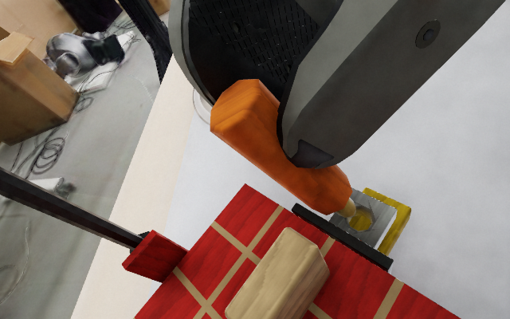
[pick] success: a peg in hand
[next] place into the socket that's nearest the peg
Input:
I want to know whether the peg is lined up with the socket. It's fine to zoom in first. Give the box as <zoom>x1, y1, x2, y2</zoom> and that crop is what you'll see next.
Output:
<zoom>300, 160, 400, 260</zoom>
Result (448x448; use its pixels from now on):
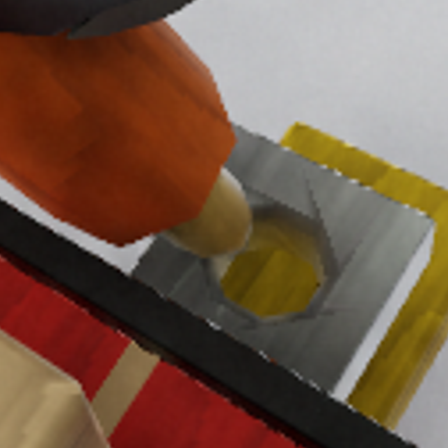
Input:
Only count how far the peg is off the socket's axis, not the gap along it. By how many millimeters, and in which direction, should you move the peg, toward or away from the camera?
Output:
2 mm toward the camera
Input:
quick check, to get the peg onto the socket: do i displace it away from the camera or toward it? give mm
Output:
toward the camera, 2 mm
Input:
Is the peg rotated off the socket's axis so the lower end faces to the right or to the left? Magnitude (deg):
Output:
right, 19°
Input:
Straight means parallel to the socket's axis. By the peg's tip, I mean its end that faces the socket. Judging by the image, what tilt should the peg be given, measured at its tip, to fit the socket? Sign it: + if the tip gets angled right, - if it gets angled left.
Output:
-19°
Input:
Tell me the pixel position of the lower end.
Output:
[228, 234]
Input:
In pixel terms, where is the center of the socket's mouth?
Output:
[267, 261]
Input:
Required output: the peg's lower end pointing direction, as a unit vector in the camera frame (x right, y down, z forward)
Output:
[0.62, 0.49, 0.62]
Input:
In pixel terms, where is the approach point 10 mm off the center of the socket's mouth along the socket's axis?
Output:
[262, 202]
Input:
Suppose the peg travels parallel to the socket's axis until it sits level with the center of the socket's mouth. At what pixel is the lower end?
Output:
[229, 241]
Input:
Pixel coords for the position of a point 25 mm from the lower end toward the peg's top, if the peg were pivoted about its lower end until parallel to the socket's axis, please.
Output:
[202, 56]
